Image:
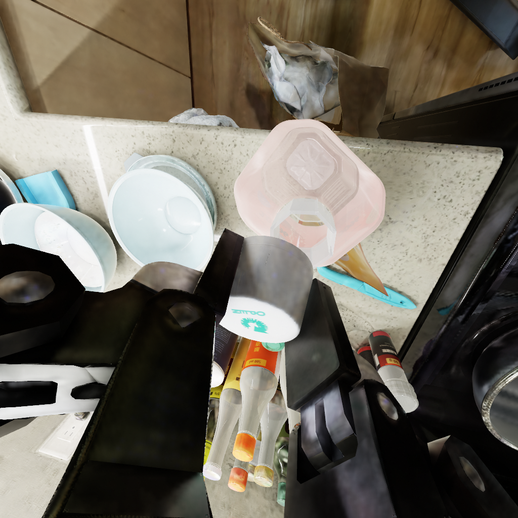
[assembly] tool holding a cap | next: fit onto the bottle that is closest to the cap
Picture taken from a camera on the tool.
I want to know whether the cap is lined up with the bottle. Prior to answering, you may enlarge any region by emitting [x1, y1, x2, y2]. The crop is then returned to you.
[200, 200, 380, 380]
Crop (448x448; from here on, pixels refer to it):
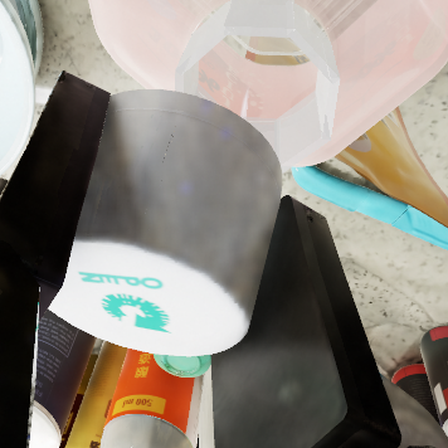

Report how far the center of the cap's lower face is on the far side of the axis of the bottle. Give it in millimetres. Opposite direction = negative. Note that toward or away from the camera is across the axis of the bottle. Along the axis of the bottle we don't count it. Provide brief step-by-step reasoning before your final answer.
Leading end at (173, 168), bottle at (252, 104)
Gap along the axis ≈ 11.4 mm
Pushed straight on, it lands at (184, 135)
Its miss has a component of 44.6 px further from the camera
Scale that way ≈ 5.46 px/mm
Offset = 44.6 / 5.46 = 8.2 mm
Answer: 8.2

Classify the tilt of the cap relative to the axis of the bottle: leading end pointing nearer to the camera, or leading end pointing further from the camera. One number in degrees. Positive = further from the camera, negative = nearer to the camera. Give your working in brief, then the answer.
Leading end at (173, 168)
20 mm back along its center line: (139, 283)
If it were straight, that would be at (146, 248)
The difference has a component of 42.5 px further from the camera
At about 6.08 px/mm, that's 42.5 / 6.08 = 7.0 mm
Its rear end leans asin(7.0 / 20) = 20° that way, so its leading end points nearer to the camera
Answer: -20

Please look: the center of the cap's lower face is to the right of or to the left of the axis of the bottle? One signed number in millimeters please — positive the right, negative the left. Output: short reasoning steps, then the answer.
Leading end at (173, 168), bottle at (252, 104)
Gap along the axis ≈ 11.4 mm
Pushed straight on, it lands at (184, 135)
Its miss has a component of 60.0 px to the left
Scale that way ≈ 6.07 px/mm
Offset = 60.0 / 6.07 = 9.9 mm
Answer: -9.9

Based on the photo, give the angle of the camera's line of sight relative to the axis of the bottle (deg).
23

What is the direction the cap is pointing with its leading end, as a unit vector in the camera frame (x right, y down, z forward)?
[0.25, -0.73, 0.64]
